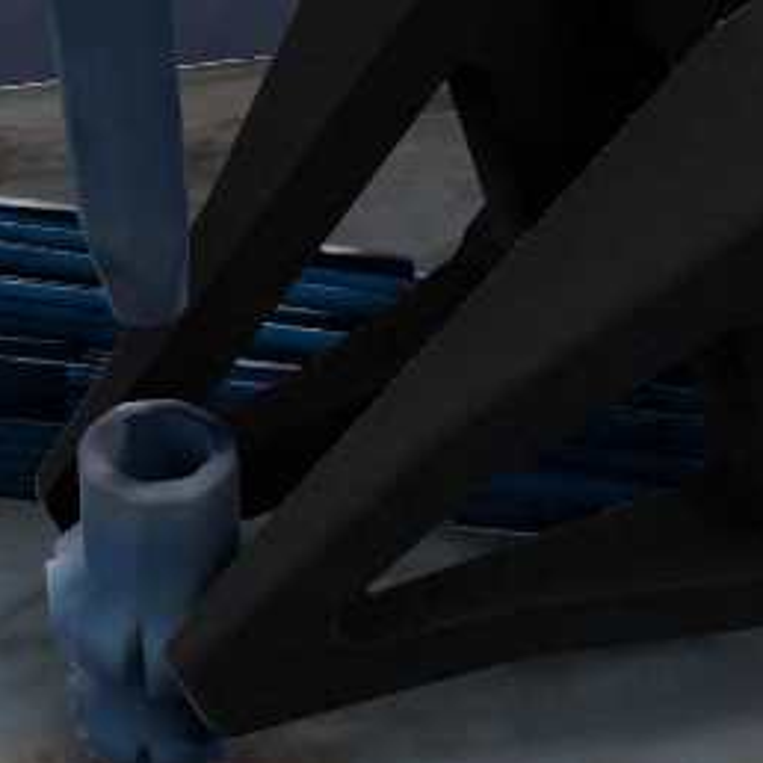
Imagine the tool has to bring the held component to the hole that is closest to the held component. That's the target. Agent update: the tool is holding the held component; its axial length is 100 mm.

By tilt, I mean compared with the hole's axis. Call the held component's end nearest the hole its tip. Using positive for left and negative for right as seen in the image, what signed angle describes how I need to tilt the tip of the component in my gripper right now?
4°
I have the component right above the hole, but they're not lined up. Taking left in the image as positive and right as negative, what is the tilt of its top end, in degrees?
4°
